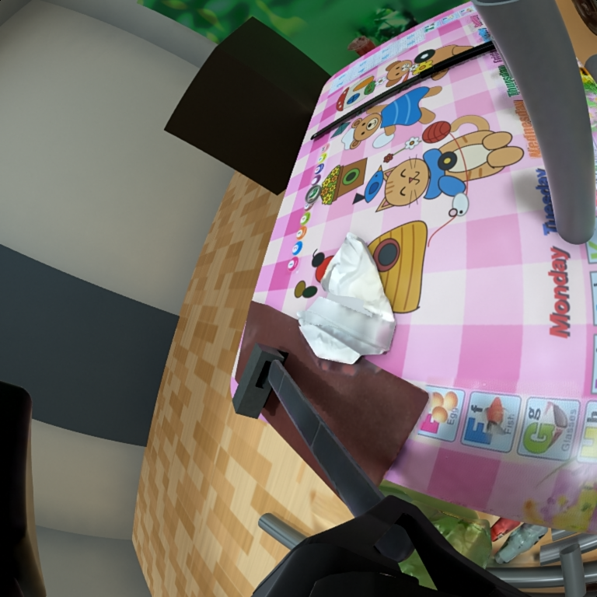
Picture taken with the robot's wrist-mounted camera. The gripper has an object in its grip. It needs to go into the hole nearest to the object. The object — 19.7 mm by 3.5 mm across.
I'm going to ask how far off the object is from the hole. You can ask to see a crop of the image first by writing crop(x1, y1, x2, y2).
crop(240, 300, 340, 400)
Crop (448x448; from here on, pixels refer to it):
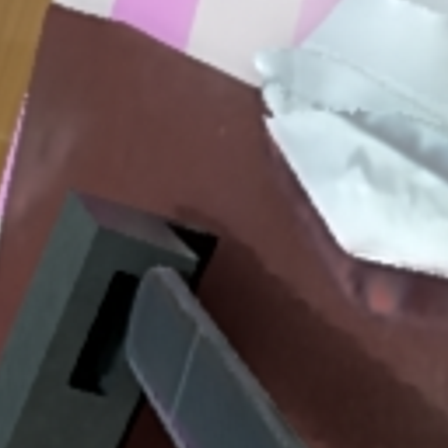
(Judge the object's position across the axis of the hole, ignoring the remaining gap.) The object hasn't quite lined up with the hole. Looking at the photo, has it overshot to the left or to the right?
It has overshot to the right.
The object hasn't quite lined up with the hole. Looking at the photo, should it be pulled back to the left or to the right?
It should be pulled back to the left.
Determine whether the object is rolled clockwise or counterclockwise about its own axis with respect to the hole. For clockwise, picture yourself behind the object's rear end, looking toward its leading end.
counterclockwise
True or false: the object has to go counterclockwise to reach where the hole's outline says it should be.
False.
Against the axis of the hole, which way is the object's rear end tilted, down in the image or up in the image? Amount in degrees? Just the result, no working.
down, 5°
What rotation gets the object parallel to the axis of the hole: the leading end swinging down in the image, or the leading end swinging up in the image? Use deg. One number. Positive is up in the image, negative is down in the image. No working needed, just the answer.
-5
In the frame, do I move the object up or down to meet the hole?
down
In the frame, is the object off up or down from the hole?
up
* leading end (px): (142, 300)
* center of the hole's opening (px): (111, 334)
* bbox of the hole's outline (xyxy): [65, 268, 158, 398]
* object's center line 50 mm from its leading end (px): (228, 433)
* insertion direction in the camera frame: [-0.33, -0.12, 0.94]
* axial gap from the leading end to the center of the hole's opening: 1 mm
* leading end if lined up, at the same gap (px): (112, 336)
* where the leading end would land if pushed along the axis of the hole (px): (140, 299)
